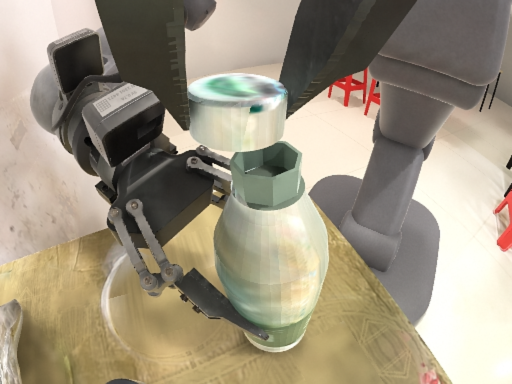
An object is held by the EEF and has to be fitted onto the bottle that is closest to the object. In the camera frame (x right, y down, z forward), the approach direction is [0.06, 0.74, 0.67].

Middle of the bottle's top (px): [266, 156]
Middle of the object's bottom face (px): [236, 127]
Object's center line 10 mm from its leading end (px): [236, 98]
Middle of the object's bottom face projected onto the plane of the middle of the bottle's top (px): [240, 156]
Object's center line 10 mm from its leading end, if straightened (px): [233, 98]
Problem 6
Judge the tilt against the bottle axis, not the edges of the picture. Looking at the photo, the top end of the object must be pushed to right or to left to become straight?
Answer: left
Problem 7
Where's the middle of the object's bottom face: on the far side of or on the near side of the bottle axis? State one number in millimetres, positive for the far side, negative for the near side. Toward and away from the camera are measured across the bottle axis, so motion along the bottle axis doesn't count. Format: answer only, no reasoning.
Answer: +1
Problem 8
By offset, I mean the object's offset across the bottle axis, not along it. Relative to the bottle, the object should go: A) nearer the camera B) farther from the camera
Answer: A
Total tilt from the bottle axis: 5.7°
